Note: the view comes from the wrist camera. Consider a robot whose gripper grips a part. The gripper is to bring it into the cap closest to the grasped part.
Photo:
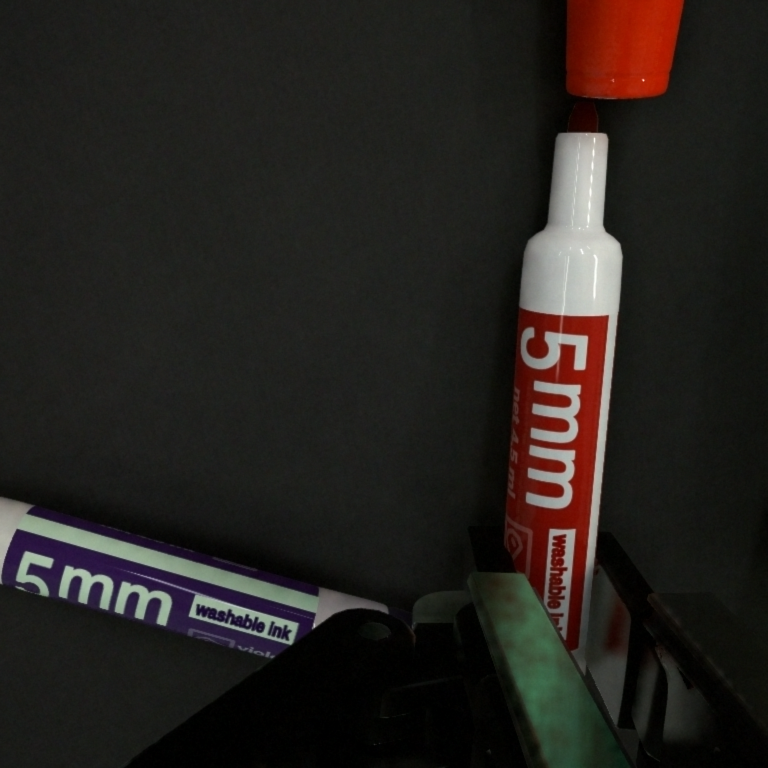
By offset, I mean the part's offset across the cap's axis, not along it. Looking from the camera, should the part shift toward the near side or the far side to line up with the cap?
Near side

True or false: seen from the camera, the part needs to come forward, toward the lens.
True

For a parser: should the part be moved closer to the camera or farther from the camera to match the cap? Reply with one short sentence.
It should be moved closer to the camera.

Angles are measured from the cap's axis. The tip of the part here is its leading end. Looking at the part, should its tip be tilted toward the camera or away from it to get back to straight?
toward

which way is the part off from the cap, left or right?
left

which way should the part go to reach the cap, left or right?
right

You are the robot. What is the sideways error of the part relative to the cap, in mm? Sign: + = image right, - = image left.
-5 mm
